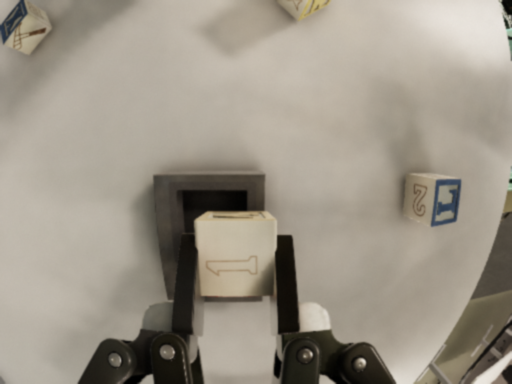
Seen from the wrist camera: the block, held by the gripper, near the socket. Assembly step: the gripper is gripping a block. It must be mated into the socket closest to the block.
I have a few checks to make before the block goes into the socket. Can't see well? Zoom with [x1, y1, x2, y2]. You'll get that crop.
[150, 110, 360, 320]
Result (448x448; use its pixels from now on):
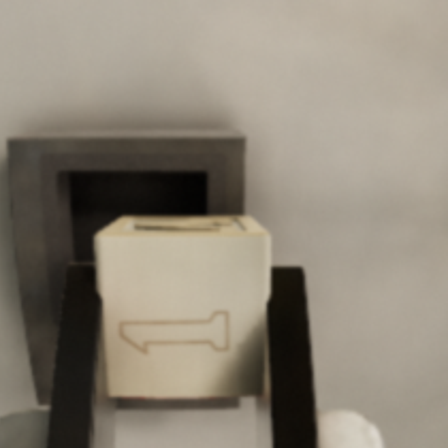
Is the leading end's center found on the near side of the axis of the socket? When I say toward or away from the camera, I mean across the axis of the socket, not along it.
no
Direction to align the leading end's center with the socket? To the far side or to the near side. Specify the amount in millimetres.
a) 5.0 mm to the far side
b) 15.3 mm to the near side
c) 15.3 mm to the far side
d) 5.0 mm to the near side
d
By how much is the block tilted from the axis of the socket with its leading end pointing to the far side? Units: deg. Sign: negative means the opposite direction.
9
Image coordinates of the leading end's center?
[186, 281]
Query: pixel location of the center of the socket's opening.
[133, 245]
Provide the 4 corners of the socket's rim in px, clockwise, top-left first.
[56, 170], [209, 170], [209, 314], [66, 313]
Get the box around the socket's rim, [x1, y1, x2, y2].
[56, 170, 209, 314]
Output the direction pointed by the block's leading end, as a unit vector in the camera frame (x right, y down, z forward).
[-0.06, -0.02, 1.00]
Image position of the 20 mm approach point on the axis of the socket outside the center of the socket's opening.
[124, 277]
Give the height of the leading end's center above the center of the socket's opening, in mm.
5.2 mm
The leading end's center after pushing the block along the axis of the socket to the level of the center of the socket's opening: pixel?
[186, 273]
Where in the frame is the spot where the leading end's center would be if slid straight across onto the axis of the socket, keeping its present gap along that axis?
[131, 252]
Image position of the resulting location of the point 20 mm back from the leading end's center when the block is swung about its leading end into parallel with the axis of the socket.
[187, 320]
